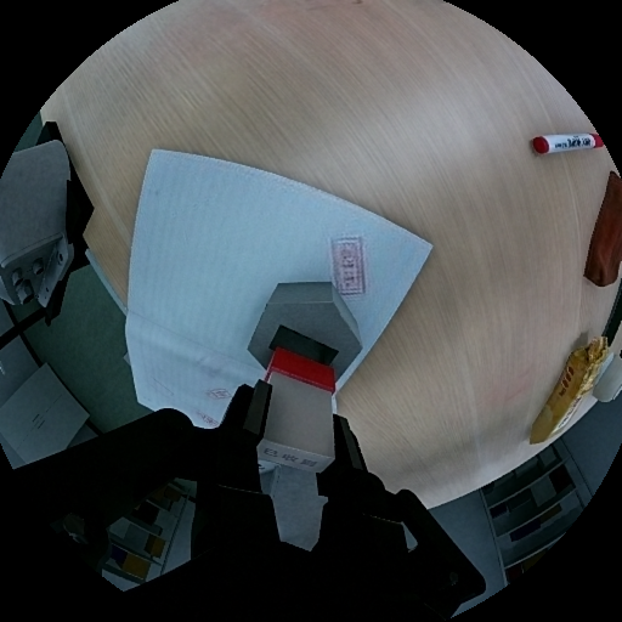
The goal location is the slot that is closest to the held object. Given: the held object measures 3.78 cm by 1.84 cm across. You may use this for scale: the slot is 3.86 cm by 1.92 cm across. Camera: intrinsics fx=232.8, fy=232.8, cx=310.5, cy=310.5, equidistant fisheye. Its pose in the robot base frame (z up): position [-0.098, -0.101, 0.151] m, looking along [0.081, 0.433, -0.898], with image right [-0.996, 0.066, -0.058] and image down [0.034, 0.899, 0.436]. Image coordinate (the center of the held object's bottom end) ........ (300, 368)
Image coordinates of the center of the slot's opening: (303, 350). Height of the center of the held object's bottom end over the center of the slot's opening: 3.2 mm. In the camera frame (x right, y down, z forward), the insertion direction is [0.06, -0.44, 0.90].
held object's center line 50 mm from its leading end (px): (293, 431)
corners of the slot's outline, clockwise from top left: (280, 324), (339, 351), (324, 372), (268, 348)
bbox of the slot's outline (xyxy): [268, 324, 339, 372]
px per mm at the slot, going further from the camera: 1.3
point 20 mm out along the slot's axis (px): (300, 371)
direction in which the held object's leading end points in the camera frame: [0.03, -0.36, 0.93]
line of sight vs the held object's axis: 36 degrees
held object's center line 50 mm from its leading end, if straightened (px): (290, 436)
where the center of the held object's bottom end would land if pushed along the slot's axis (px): (301, 365)
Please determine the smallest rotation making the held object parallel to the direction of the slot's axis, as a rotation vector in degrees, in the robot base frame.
[-5, 2, 0]
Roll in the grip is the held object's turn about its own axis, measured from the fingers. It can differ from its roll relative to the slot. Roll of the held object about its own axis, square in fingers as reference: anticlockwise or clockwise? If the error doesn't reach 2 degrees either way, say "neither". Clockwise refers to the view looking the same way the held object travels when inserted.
anticlockwise
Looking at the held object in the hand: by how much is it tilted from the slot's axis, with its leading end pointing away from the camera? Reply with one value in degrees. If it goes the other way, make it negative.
5
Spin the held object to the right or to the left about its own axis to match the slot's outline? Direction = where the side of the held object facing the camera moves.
right
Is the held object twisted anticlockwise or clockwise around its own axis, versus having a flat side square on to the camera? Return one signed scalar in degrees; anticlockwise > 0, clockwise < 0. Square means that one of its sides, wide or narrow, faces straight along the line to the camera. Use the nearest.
-17
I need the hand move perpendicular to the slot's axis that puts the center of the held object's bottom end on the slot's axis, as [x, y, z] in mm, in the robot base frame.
[-2.5, -12.1, 0.0]
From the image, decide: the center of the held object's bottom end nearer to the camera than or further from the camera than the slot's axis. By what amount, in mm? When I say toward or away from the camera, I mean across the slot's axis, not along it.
further, 12 mm
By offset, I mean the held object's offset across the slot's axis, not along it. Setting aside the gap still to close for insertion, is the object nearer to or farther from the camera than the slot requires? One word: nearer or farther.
farther
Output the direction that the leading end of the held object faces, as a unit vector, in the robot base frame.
[0.03, 0.08, -1.00]
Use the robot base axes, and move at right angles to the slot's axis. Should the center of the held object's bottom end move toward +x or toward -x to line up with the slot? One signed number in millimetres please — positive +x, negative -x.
-3
